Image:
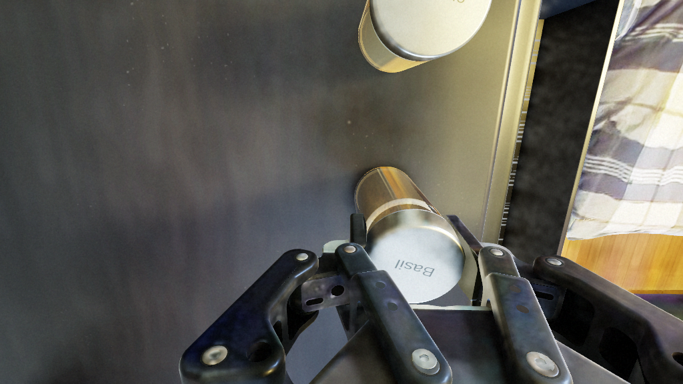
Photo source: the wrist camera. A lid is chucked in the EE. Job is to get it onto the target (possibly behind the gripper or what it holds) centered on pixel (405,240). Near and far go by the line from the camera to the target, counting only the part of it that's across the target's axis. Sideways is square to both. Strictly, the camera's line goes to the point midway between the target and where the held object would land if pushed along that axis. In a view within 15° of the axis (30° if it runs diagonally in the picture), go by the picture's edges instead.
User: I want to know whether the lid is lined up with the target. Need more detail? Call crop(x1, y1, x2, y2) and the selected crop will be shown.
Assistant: crop(300, 170, 460, 330)
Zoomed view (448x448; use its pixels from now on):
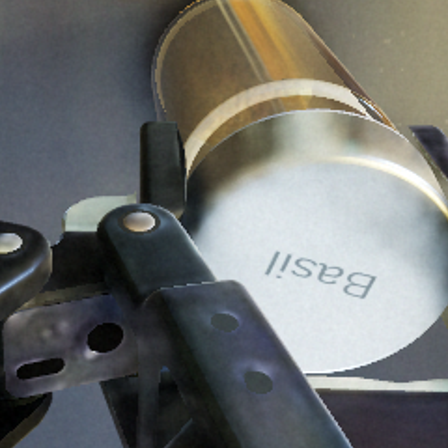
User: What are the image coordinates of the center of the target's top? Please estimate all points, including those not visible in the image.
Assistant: [293, 198]
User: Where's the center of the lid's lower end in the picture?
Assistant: [305, 220]
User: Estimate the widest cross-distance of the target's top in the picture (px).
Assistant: 239
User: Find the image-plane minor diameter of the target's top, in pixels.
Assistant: 211
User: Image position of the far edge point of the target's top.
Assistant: [337, 292]
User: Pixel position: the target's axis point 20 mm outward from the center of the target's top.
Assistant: [319, 255]
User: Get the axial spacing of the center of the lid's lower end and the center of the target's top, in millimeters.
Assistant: 8.8
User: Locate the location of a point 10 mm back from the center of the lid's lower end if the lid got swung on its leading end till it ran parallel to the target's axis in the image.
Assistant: [319, 249]
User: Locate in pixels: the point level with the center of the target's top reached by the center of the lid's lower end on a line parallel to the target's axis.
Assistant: [295, 197]
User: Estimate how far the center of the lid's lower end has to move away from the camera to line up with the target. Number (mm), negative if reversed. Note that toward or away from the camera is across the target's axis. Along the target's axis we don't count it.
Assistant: 0.2
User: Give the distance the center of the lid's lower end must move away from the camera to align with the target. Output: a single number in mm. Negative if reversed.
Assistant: 0.2
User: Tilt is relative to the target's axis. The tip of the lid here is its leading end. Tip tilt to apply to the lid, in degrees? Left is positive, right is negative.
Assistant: +6.4°
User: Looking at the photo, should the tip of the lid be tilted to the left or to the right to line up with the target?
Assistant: To the left.
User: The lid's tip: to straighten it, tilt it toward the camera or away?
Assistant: Away, by 8.0°.
